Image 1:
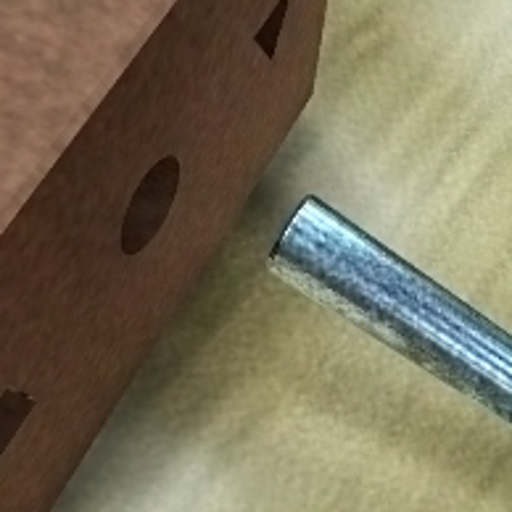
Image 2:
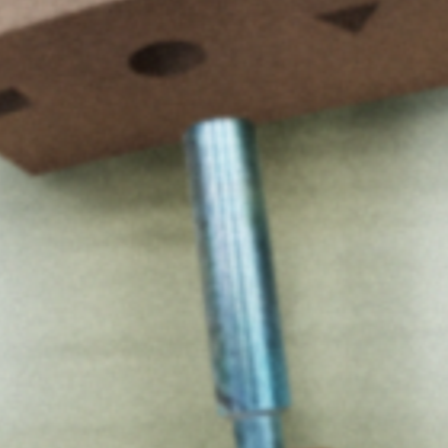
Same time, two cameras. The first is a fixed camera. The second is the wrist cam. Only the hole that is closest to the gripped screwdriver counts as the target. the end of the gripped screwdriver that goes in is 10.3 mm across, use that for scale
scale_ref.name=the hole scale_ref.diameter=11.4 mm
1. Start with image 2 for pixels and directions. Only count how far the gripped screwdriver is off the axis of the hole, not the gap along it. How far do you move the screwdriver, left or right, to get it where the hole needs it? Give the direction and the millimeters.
6.3 mm left
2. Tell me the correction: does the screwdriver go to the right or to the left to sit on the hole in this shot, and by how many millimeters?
To the left, 6.3 millimeters
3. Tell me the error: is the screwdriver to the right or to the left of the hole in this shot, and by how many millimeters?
To the right, 6.3 millimeters
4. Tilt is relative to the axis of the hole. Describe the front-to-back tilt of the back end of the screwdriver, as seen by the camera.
Leaning away from the camera
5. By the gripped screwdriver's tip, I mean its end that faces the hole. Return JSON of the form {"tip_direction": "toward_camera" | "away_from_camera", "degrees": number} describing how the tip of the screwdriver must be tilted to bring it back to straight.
{"tip_direction": "away_from_camera", "degrees": 6}
